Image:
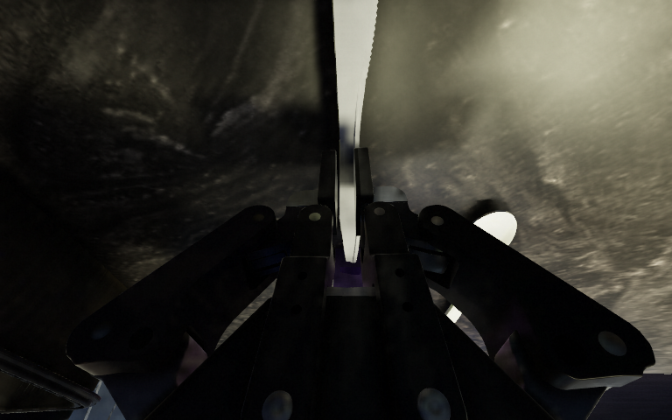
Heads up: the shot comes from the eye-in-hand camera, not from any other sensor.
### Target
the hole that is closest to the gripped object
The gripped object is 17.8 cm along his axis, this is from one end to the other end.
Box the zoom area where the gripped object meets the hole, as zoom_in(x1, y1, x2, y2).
zoom_in(300, 200, 400, 300)
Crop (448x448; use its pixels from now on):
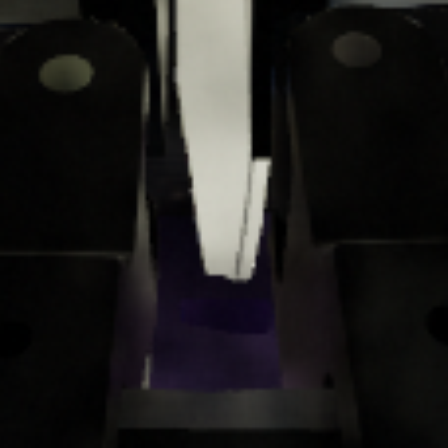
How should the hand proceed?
Tilt the gripped object's tail end 4° nearer to the camera, pivoting on its leading end. Then slide it straight in.
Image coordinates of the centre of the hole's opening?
(224, 316)
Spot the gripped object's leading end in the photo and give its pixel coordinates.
(228, 272)
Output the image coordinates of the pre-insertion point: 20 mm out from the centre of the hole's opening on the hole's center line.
(223, 224)
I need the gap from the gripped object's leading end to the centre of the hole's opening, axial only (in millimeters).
9.5 mm
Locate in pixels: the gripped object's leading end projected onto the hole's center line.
(224, 274)
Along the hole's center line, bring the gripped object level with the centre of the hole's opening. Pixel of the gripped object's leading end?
(228, 314)
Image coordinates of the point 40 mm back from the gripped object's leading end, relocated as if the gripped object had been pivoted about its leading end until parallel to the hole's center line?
(224, 57)
